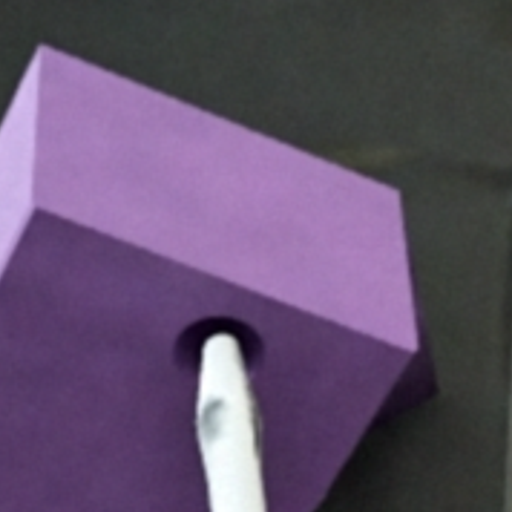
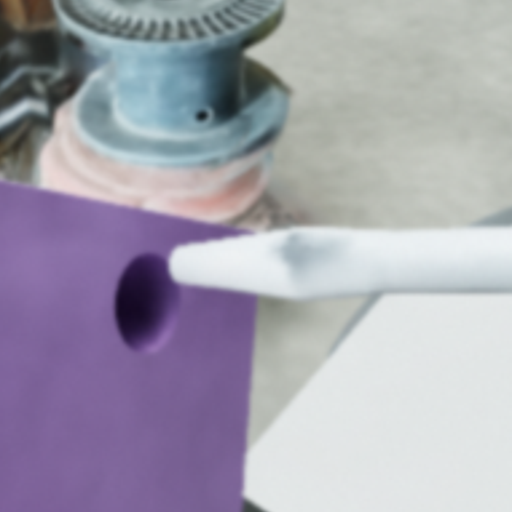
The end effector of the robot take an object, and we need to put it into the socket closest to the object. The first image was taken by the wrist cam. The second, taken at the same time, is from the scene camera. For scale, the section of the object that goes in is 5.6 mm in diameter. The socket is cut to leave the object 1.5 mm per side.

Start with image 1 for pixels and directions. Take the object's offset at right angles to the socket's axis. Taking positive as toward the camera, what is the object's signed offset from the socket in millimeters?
+3.5 mm
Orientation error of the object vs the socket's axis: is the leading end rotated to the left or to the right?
Left
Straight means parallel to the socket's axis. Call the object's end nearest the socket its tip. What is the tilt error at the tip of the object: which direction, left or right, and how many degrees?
Left, 2.8°
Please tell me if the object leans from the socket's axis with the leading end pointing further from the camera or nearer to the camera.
Further
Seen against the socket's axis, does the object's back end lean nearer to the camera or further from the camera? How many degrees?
1.9° nearer
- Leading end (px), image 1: (221, 349)
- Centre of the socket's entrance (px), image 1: (219, 353)
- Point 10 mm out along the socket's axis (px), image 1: (221, 419)
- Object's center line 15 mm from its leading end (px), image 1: (233, 447)
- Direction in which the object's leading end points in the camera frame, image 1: [-0.12, -0.67, 0.73]
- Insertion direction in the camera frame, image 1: [-0.07, -0.70, 0.71]
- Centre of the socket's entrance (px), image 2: (148, 303)
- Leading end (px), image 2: (180, 265)
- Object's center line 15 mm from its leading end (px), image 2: (347, 260)
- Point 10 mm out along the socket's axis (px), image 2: (246, 309)
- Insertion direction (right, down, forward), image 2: [-0.80, -0.05, 0.60]
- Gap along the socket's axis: 4.1 mm
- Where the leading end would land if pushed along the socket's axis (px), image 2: (141, 263)
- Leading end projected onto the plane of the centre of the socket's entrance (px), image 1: (220, 322)
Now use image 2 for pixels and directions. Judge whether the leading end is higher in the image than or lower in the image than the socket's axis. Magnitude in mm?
3.3 mm higher
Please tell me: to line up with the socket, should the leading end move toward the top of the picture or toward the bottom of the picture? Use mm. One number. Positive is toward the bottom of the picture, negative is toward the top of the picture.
3.3
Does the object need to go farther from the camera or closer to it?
Farther from the camera, by 1.2 mm.
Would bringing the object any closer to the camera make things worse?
Yes
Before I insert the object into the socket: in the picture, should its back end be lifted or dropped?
Dropped
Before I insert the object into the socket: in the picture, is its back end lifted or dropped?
Lifted
